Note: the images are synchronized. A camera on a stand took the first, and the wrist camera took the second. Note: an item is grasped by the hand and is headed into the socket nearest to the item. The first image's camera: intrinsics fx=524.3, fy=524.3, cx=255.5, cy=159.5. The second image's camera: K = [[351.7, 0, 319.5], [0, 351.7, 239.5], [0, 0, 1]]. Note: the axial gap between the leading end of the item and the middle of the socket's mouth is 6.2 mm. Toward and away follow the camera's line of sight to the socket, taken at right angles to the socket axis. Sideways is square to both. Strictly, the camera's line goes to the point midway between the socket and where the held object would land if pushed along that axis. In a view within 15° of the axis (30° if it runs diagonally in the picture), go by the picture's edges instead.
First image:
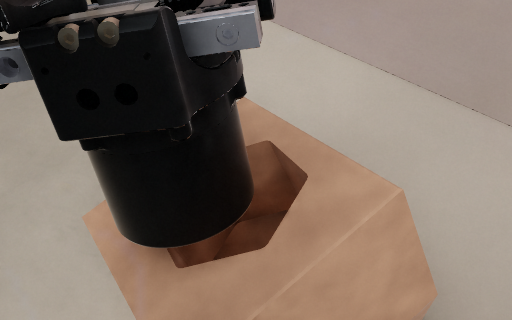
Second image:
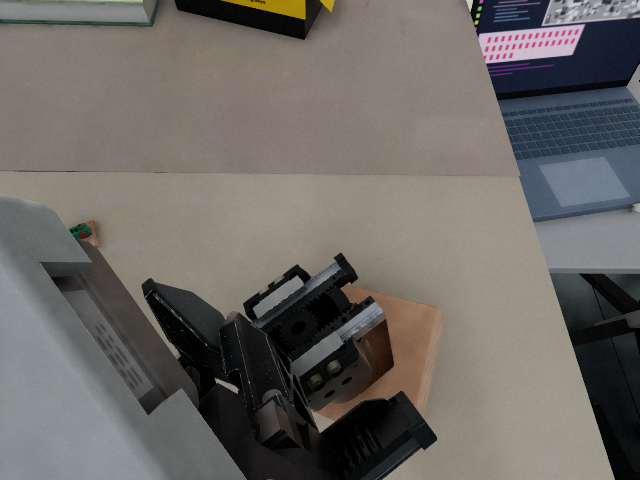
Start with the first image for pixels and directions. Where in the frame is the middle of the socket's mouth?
[226, 198]
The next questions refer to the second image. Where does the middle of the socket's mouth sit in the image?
[350, 346]
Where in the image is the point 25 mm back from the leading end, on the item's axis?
[324, 352]
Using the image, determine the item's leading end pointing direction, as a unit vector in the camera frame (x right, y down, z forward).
[0.32, 0.53, 0.79]
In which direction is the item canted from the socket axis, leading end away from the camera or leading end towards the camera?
away
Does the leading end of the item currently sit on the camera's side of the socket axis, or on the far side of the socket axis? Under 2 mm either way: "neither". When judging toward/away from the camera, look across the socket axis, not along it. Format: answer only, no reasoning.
far side
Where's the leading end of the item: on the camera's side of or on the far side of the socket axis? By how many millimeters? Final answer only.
8 mm to the far side
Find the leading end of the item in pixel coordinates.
[336, 363]
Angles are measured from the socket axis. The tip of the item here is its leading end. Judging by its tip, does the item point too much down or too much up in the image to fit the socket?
down
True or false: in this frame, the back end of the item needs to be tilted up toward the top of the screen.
False
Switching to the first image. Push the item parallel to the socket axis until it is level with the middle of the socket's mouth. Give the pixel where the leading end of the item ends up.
[194, 215]
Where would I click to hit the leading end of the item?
[186, 203]
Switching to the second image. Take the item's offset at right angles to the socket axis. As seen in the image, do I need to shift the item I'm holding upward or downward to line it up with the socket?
upward
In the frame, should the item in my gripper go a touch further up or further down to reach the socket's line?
up
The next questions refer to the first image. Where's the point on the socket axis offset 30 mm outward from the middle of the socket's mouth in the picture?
[187, 137]
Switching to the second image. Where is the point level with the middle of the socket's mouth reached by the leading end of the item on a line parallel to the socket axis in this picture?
[340, 363]
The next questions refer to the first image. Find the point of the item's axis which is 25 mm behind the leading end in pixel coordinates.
[167, 142]
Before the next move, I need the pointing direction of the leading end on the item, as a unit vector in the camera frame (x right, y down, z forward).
[0.17, 0.84, 0.51]
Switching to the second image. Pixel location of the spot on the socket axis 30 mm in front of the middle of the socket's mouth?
[334, 344]
